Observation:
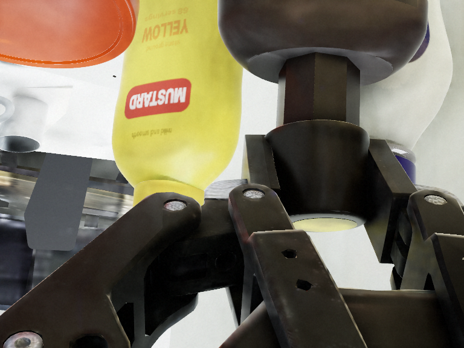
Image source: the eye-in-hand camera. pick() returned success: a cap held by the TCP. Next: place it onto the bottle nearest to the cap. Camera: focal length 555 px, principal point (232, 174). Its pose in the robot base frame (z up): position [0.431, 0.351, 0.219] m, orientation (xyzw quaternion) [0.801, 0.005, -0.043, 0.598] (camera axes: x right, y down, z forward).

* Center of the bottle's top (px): (316, 134)
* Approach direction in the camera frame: [0.07, -0.96, 0.28]
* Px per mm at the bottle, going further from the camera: 1.1
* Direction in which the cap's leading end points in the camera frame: [0.02, -0.96, 0.30]
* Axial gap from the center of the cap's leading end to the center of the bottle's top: 4 mm
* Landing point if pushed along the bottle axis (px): (315, 127)
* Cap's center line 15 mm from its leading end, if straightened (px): (313, 186)

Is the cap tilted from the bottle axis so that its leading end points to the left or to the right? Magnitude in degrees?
3 degrees left

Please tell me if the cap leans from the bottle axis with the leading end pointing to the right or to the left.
Left

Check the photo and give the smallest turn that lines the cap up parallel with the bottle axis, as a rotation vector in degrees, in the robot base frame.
[1, -3, 0]

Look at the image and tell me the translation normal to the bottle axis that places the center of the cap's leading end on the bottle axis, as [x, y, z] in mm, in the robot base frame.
[0.9, -6.4, 0.0]

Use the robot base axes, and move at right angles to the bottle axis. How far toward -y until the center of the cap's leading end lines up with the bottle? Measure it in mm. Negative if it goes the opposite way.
6

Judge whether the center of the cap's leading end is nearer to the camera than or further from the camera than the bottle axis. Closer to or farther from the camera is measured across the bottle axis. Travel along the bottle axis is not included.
Nearer

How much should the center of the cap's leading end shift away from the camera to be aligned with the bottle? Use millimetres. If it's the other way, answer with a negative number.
6

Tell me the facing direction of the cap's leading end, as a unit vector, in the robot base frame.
[-0.06, -0.01, -1.00]

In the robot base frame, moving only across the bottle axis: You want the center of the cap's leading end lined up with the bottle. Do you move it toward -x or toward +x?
+x
